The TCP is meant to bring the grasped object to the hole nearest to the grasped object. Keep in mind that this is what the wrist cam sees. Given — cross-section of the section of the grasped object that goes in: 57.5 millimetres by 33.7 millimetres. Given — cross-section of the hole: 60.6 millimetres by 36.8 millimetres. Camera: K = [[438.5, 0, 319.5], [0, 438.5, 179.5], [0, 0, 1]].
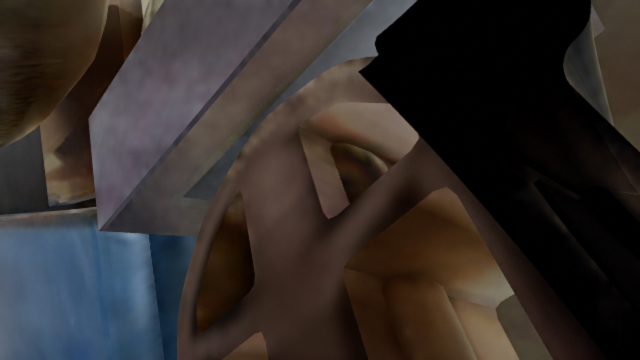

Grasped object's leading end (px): (332, 158)
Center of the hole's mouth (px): (345, 127)
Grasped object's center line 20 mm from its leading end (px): (364, 245)
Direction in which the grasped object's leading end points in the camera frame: [-0.23, -0.72, 0.65]

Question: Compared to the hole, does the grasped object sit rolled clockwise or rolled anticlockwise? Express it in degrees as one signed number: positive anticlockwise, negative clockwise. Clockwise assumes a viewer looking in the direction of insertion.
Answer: 0

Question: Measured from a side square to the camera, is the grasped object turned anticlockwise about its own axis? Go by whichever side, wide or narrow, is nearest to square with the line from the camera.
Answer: Yes

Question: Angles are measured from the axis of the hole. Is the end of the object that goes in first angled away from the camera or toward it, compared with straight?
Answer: away

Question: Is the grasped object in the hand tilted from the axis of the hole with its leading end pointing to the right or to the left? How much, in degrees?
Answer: 1 degree right

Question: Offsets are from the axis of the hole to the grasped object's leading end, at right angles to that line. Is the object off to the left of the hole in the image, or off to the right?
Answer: It's off to the left.

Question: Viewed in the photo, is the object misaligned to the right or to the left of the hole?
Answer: Left
